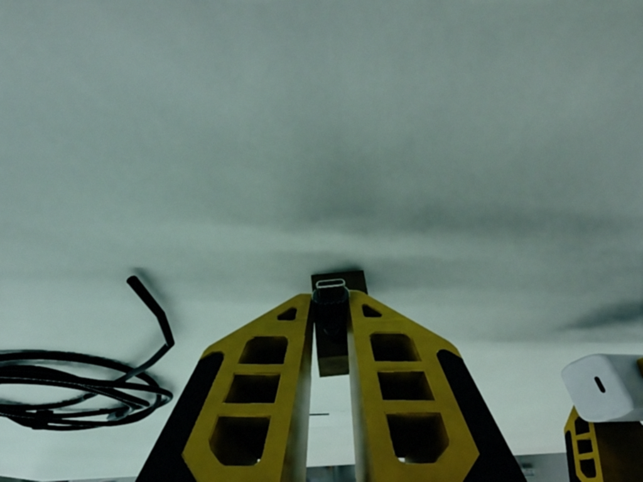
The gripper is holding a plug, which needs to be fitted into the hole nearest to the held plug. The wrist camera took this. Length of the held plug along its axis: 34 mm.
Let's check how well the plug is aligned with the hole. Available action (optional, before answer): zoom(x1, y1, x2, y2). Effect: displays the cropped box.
zoom(250, 250, 390, 390)
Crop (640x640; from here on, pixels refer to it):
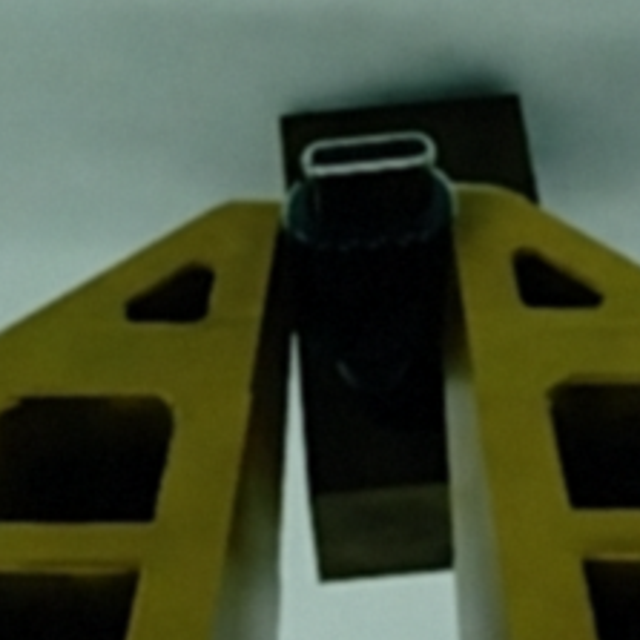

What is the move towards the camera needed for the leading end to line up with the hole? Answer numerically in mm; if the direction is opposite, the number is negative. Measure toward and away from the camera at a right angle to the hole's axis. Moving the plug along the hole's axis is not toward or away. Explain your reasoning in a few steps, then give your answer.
Leading end at (373, 365), hole at (438, 385)
Gap along the axis ≈ 12.5 mm
Pushed straight in, it lands at (375, 425)
Its miss has a component of 41.8 px closer to the camera
Scale that way ≈ 11.01 px/mm
Offset = 41.8 / 11.01 = 3.8 mm
=> -3.8

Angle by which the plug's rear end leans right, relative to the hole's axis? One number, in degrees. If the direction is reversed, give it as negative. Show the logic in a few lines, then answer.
Leading end at (373, 365)
30 mm back along its center line: (369, 184)
If it were straight, that would be at (368, 173)
The difference has a component of 0.9 px right
At about 15.41 px/mm, that's 0.9 / 15.41 = 0.1 mm
Its rear end leans asin(0.1 / 30) = 0° that way
=> 0

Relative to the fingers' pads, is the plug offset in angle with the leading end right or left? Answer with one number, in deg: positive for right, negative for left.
0

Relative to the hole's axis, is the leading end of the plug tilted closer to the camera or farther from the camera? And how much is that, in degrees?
2 deg farther
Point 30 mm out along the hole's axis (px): (447, 218)
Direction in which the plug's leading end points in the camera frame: [0.03, 0.60, 0.80]
